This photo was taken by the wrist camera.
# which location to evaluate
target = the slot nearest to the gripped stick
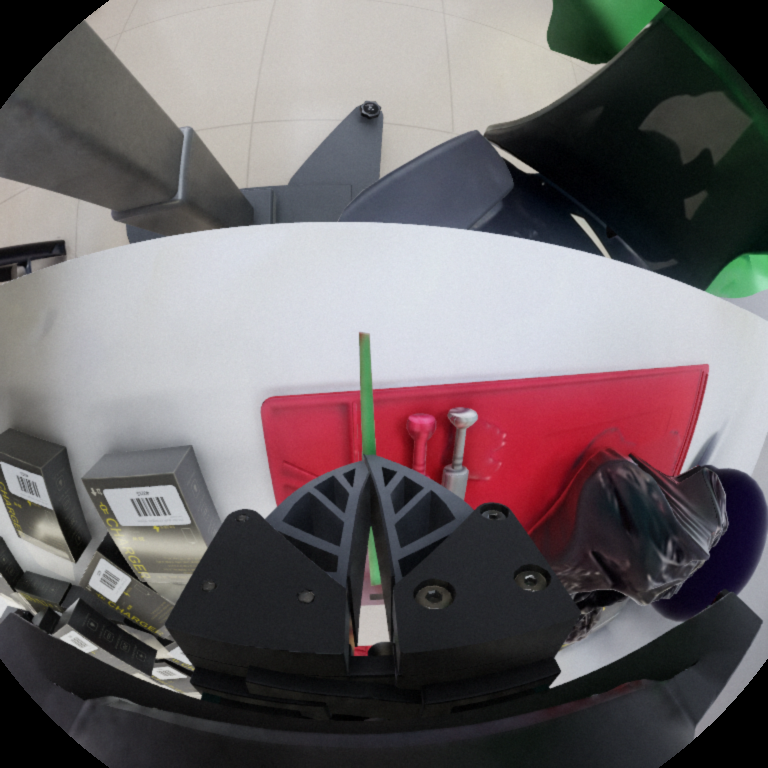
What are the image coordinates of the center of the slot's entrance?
(377, 596)
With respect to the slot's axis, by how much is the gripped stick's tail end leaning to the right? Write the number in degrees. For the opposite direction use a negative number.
0
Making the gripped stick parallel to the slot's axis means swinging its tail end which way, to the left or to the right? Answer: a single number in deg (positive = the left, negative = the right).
0
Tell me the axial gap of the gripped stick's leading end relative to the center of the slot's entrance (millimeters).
2.6 mm
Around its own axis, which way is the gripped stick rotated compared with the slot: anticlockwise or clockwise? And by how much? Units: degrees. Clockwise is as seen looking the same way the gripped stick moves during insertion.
Clockwise, 1°
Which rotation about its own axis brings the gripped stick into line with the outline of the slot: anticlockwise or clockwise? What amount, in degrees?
Anticlockwise, 1°
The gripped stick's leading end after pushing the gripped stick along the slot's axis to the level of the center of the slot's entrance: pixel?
(377, 587)
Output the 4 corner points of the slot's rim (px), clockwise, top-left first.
(369, 594), (385, 593), (386, 599), (369, 600)
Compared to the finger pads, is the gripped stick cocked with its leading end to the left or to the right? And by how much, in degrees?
Right, 1°
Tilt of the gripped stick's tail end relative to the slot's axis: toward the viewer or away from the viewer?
Toward
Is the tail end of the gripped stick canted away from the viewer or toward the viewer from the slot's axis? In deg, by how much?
Toward, 2°
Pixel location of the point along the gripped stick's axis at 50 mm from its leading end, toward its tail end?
(372, 515)
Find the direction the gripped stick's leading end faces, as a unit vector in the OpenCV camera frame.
[0.02, 0.94, 0.33]
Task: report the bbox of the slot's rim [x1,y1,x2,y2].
[369, 593, 386, 600]
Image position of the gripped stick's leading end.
(376, 584)
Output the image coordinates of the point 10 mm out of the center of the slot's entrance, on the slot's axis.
(376, 585)
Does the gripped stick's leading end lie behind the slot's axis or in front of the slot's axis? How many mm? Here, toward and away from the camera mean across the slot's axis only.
Behind, 6.2 mm
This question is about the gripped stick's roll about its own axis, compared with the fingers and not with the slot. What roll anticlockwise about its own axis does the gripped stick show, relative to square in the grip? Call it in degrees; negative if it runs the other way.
0
